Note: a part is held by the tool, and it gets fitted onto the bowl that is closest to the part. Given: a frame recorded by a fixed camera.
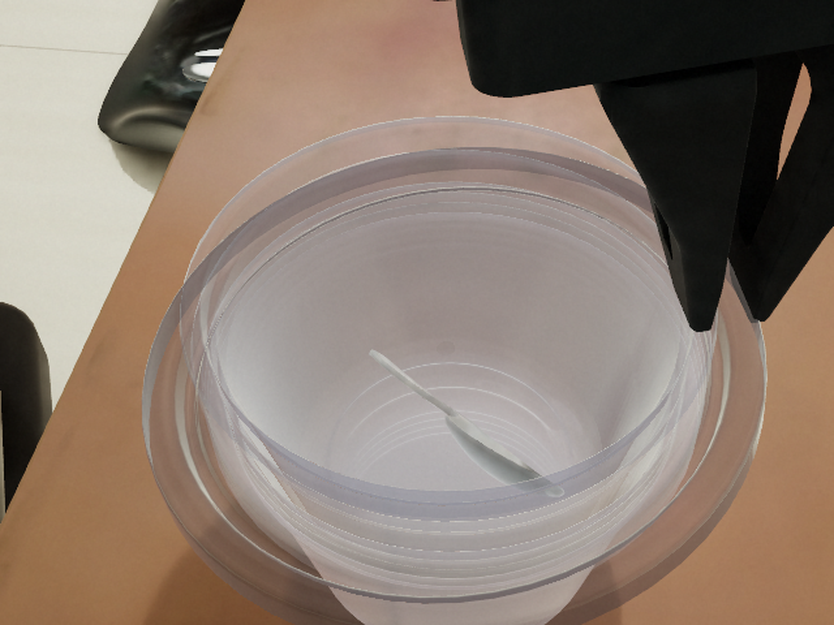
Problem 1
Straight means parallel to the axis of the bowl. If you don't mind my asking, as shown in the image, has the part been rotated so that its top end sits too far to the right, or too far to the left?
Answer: Its top end sits 4.9° too far to the left.
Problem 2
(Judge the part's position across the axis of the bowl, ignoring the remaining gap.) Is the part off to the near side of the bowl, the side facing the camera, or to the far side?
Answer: near
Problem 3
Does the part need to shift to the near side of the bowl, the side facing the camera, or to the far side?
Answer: far
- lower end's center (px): (448,368)
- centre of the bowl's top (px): (446,280)
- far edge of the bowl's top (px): (443,113)
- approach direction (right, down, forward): [0.03, 0.67, 0.74]
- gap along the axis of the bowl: 7 mm
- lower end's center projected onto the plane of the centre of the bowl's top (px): (449,389)
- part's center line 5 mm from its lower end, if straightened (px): (448,351)
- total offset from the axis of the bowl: 30 mm
